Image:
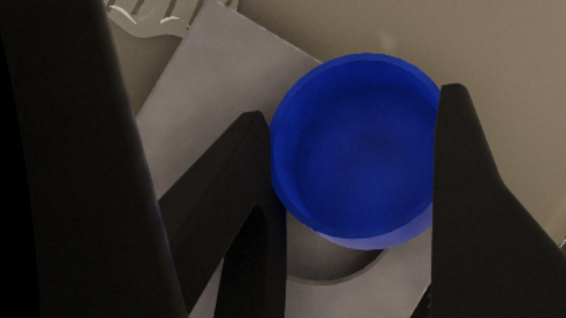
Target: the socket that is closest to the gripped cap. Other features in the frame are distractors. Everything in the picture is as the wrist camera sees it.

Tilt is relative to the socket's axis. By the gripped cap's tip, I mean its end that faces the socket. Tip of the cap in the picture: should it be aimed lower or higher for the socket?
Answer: higher

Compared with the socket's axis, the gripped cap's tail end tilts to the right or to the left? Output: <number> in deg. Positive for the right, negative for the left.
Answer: -15

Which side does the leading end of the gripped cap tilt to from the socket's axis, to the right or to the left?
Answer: Right

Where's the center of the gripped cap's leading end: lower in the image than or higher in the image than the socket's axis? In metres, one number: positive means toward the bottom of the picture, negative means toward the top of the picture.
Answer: -0.0079
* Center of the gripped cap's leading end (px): (374, 163)
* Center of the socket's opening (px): (319, 201)
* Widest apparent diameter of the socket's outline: 170 px
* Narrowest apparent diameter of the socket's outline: 168 px
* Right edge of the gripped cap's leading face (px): (463, 156)
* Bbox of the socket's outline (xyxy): [235, 117, 403, 285]
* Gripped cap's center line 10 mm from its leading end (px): (360, 145)
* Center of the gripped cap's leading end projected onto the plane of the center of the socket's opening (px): (367, 159)
